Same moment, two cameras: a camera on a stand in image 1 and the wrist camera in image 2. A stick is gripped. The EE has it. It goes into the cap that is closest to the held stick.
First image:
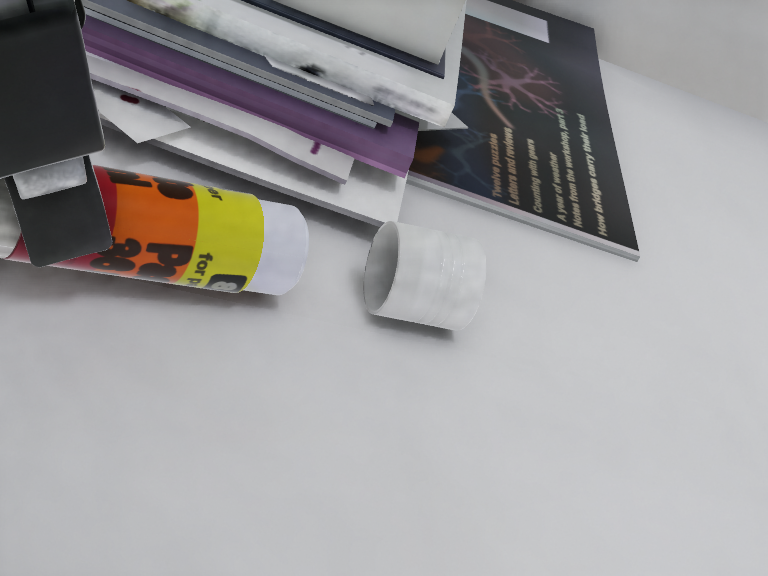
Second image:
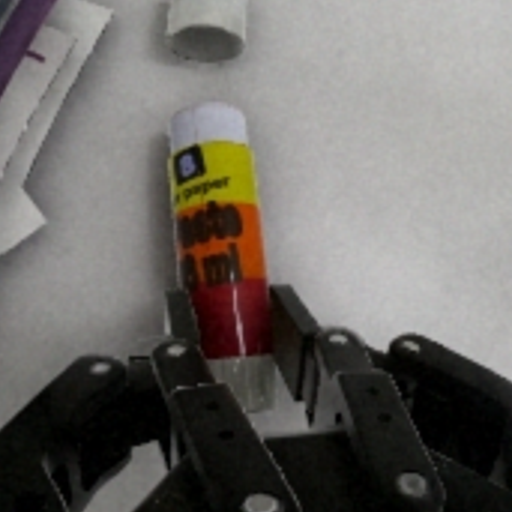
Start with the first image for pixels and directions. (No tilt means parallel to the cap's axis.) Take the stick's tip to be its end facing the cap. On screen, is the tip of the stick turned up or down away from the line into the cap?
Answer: up

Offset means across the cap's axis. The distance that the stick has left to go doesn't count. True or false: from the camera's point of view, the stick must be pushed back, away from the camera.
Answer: True

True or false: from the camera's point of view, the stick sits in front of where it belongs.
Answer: True

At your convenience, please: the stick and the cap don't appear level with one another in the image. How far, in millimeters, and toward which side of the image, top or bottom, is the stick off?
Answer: Toward the bottom, 0.6 mm

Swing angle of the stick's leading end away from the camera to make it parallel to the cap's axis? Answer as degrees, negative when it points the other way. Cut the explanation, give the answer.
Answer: -10

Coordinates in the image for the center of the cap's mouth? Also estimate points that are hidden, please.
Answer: x=380, y=267

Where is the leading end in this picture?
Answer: x=290, y=251

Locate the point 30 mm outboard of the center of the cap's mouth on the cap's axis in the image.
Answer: x=287, y=248

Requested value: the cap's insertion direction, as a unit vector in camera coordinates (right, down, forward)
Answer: [0.92, 0.18, 0.34]

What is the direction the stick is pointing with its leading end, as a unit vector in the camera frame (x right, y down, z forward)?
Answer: [0.85, 0.13, 0.50]

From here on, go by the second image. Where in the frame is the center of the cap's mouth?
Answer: x=205, y=44

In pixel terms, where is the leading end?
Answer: x=205, y=116

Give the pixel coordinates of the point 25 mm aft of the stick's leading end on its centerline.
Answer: x=213, y=182

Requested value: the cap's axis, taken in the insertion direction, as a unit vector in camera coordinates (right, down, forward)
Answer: [0.09, -1.00, 0.01]

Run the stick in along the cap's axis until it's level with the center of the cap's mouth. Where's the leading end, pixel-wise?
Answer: x=210, y=44

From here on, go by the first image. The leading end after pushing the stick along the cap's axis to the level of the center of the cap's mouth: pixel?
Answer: x=382, y=269
